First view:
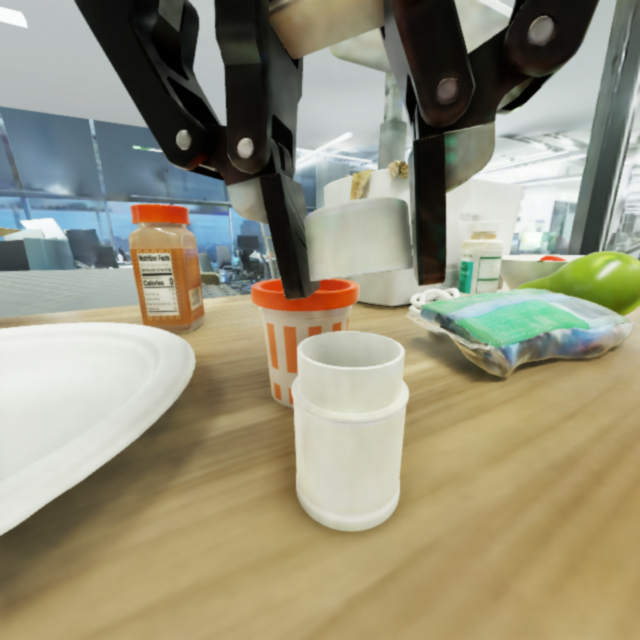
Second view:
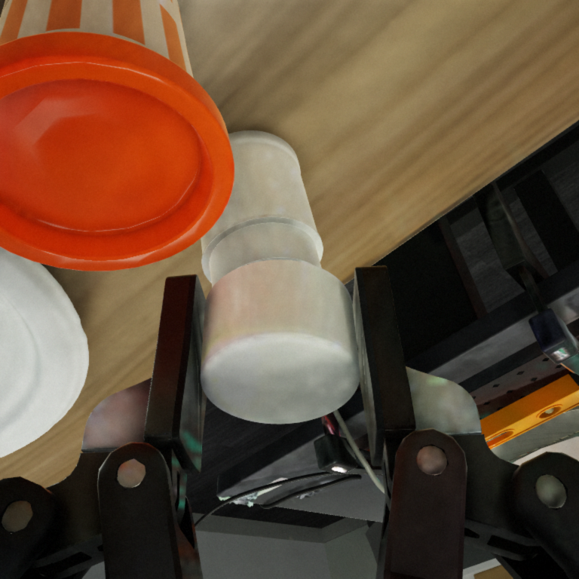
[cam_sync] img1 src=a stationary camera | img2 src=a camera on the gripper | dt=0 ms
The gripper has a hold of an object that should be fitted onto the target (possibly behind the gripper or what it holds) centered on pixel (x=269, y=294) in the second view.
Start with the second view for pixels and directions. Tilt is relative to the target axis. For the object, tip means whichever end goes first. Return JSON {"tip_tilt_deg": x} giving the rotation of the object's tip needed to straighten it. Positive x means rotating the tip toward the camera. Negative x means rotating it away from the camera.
{"tip_tilt_deg": 6.4}

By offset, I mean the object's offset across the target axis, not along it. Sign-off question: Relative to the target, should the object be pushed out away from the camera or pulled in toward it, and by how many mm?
Out away from the camera, 17.9 mm

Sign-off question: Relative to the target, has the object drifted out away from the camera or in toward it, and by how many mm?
In toward the camera, 17.9 mm

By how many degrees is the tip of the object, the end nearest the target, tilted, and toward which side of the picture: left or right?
7.4° to the right

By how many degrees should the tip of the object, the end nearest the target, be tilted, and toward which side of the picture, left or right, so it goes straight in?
7.4° to the left
